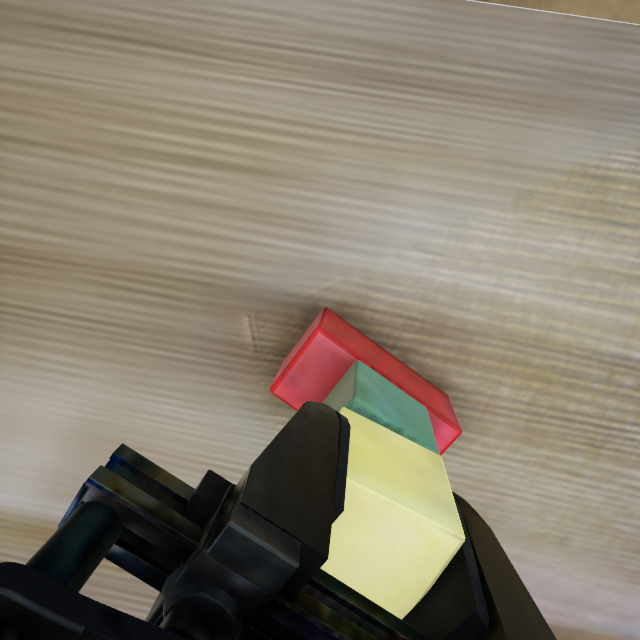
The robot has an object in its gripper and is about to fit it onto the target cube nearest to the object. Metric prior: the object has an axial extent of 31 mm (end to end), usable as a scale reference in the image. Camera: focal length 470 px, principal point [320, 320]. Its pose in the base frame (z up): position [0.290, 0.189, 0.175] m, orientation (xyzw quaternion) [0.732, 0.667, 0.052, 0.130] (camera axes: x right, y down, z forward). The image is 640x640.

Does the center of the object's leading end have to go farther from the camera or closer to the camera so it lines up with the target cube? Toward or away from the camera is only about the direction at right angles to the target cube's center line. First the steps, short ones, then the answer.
Leading end at [366, 473], target cube at [366, 465]
Gap along the axis ≈ 5.2 mm
Pushed straight on, it lands at [366, 462]
Its miss has a component of 2.4 px closer to the camera
Scale that way ≈ 3.25 px/mm
Offset = 2.4 / 3.25 = 0.7 mm
=> farther
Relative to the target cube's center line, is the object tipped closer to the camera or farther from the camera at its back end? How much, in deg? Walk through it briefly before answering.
If it were straight, the object would be seen about 33° from end-on
It's seen about 33° from end-on
Its back end leans 33 - 33 = 0°
=> 0°
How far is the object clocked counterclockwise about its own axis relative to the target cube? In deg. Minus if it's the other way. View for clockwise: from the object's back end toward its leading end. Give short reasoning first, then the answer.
Across its leading end, its midline runs from [317, 449] to [414, 497]
Matched to the target cube, that would run from [321, 442] to [409, 503]
So it's rolled about 9° counterclockwise
=> +9
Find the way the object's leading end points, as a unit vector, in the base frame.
[0.01, 0.00, -1.00]
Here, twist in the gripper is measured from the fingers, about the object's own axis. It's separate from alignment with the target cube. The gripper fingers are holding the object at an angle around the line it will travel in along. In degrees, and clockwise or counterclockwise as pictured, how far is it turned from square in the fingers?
7 degrees, counterclockwise
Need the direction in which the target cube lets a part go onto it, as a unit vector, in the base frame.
[0.00, 0.00, -1.00]
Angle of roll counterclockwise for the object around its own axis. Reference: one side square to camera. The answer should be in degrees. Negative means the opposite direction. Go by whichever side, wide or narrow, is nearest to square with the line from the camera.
-28
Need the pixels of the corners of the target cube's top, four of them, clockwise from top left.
[355, 395], [442, 457], [376, 529], [292, 472]
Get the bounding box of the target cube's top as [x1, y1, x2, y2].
[292, 395, 442, 529]
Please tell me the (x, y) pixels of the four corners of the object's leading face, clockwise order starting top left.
[342, 404], [442, 455], [388, 537], [293, 490]
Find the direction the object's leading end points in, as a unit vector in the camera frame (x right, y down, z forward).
[0.09, -0.25, 0.96]
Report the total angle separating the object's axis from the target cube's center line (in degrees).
1
